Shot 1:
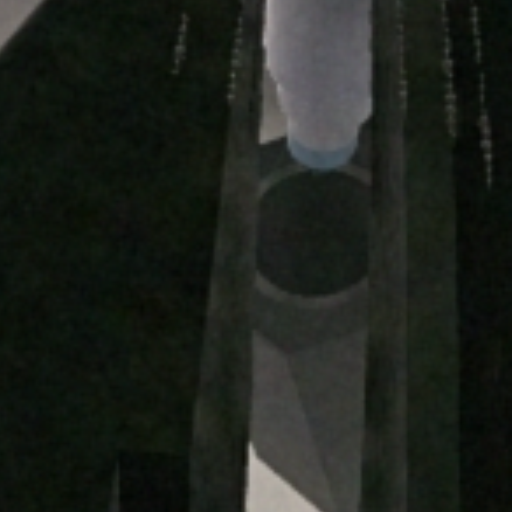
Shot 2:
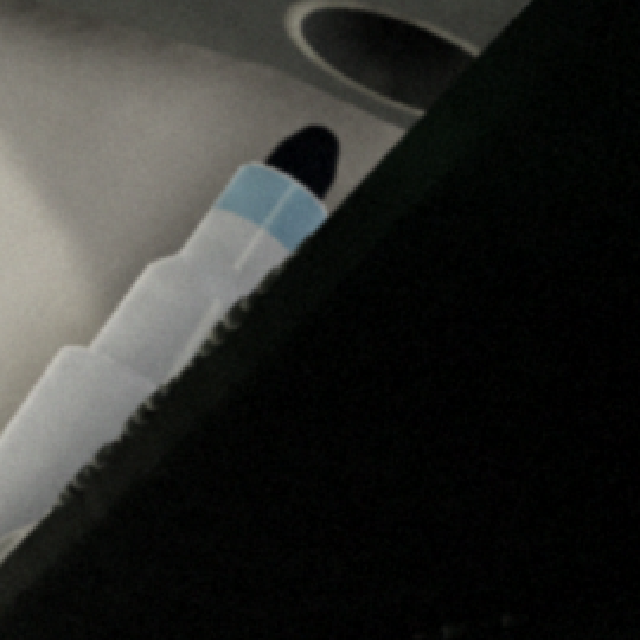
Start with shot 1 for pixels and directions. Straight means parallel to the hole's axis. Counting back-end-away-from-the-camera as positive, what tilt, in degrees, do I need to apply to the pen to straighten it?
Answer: 2.7 degrees
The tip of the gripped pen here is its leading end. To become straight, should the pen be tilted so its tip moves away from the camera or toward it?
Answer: It should be tilted so its tip moves toward the camera.
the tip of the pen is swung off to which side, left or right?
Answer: left
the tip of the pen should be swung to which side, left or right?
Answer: right
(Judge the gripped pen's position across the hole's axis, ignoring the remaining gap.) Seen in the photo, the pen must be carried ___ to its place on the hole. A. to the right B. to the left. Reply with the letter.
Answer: B
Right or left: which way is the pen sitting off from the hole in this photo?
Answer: right
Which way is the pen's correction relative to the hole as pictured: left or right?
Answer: Left
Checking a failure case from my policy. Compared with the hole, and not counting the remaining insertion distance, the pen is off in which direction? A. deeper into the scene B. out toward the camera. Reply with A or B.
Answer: A
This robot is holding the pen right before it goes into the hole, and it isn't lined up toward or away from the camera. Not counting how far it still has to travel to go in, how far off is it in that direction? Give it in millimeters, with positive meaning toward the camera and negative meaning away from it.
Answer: -3.3 mm
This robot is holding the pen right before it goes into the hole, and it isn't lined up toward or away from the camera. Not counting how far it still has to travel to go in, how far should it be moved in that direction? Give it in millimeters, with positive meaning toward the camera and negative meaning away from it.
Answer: +3.3 mm
